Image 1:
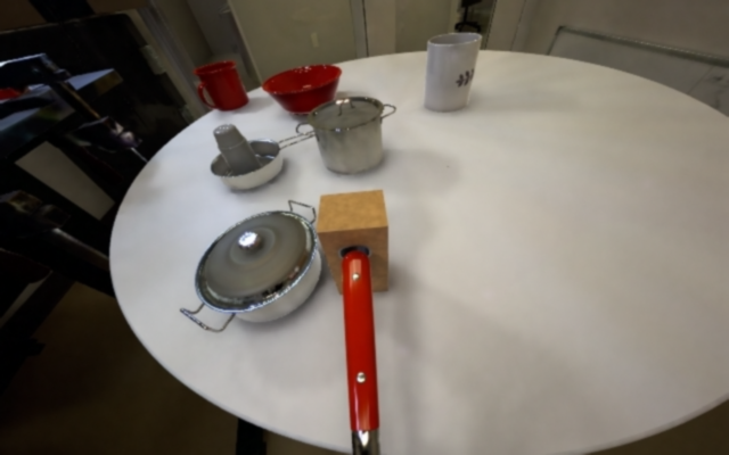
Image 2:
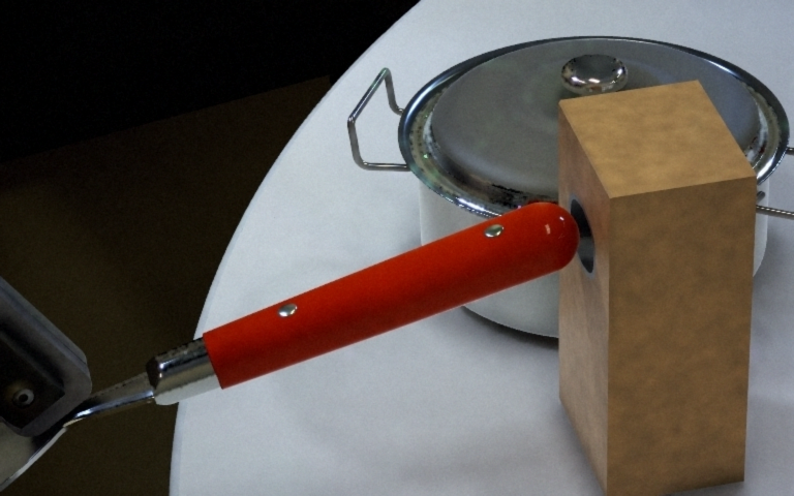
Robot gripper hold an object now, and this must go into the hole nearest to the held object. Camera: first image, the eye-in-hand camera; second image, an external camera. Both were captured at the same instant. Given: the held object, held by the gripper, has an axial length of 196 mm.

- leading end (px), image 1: [355, 251]
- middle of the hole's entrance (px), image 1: [354, 253]
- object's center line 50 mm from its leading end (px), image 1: [360, 337]
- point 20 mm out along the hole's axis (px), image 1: [355, 280]
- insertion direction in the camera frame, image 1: [-0.05, -0.74, 0.67]
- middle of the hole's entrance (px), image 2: [582, 235]
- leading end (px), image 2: [576, 224]
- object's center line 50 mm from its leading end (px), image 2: [369, 303]
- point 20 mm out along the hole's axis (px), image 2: [496, 249]
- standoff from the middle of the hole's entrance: 1.4 mm
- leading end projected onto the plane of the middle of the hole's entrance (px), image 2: [582, 223]
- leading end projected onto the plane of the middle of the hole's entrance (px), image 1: [355, 249]

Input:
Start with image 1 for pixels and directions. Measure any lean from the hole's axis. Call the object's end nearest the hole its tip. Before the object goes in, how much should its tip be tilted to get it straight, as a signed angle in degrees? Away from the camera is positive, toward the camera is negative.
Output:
+14°

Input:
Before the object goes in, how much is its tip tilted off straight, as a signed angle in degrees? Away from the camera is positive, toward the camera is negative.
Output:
-14°

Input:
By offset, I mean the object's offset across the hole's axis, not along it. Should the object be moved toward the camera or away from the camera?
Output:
away from the camera

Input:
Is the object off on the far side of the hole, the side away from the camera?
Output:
No

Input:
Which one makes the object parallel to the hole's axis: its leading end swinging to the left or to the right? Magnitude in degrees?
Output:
right, 2°

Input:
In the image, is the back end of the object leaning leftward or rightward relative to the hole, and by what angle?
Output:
Rightward, 2°

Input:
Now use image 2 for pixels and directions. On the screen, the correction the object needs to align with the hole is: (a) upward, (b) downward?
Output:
(b) downward

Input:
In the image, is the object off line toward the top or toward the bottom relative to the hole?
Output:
Toward the top
